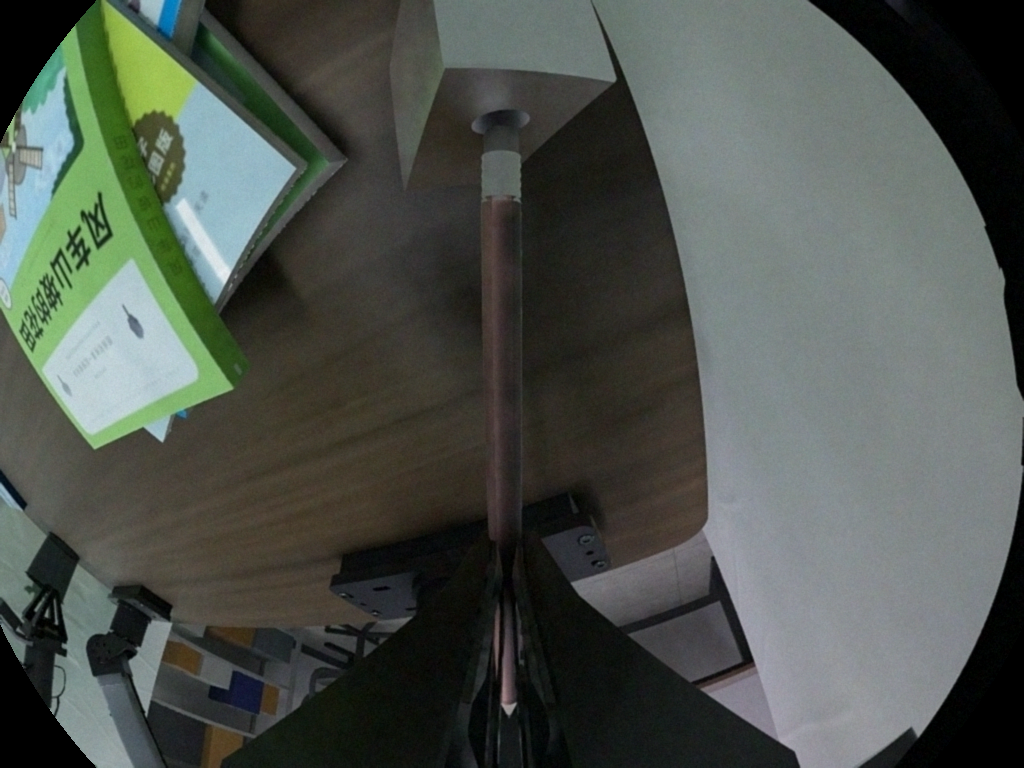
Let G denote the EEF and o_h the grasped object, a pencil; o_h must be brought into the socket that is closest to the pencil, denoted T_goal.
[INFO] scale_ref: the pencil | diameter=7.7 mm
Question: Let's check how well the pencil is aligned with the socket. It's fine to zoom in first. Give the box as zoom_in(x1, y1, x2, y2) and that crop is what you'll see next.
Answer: zoom_in(420, 60, 620, 260)
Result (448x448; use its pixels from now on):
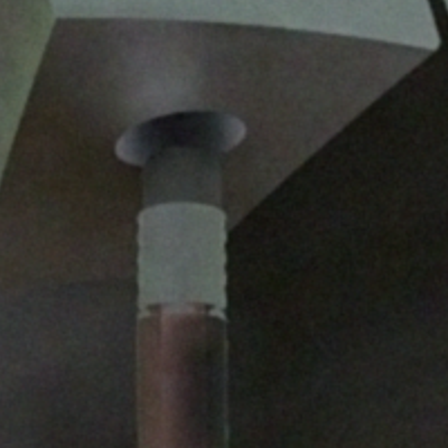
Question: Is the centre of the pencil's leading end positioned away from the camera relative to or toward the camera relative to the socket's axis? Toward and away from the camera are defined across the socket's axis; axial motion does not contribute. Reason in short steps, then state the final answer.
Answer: Leading end at (181, 157), socket at (180, 140)
Gap along the axis ≈ 0.7 mm
Pushed straight in, it lands at (180, 150)
Its miss has a component of 9.8 px away from the camera
Scale that way ≈ 4.53 px/mm
Offset = 9.8 / 4.53 = 2.2 mm
Answer: away
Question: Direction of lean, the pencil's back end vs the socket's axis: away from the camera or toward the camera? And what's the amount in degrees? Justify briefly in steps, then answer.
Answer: If it were straight, the pencil would be seen about 65° from end-on
It's seen about 67° from end-on
Its back end leans 67 - 65 = 2° away from the camera, so its leading end points toward the camera
Answer: 2 degrees away
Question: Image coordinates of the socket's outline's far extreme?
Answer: (185, 165)
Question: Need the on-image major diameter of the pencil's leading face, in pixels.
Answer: 77
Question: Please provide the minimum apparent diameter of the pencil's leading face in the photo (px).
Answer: 28
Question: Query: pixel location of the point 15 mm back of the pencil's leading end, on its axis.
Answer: (182, 311)
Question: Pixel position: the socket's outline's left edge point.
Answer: (115, 152)
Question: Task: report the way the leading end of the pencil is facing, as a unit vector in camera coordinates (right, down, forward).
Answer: [-0.01, -0.97, -0.24]
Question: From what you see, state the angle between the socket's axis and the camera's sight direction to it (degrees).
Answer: 64
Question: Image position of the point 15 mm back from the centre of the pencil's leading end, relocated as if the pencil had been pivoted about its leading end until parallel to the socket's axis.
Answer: (209, 308)
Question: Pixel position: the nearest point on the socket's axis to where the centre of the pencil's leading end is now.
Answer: (182, 147)
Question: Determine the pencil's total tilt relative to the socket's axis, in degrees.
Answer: 9
